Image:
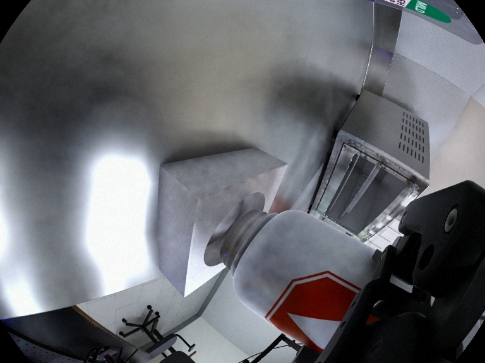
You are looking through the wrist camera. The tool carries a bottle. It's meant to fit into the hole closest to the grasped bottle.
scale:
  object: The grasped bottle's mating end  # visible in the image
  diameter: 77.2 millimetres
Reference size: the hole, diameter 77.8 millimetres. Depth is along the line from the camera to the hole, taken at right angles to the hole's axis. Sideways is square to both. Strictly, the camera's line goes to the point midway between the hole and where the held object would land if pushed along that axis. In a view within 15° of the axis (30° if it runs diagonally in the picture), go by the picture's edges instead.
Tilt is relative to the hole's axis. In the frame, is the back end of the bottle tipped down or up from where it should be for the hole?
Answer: up
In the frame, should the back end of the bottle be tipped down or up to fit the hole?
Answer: down
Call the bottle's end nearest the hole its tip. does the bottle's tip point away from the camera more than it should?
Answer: yes
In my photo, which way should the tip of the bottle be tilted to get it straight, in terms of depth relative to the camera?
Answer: Toward the camera
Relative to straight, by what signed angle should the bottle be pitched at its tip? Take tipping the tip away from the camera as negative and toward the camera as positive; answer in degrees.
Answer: +4°
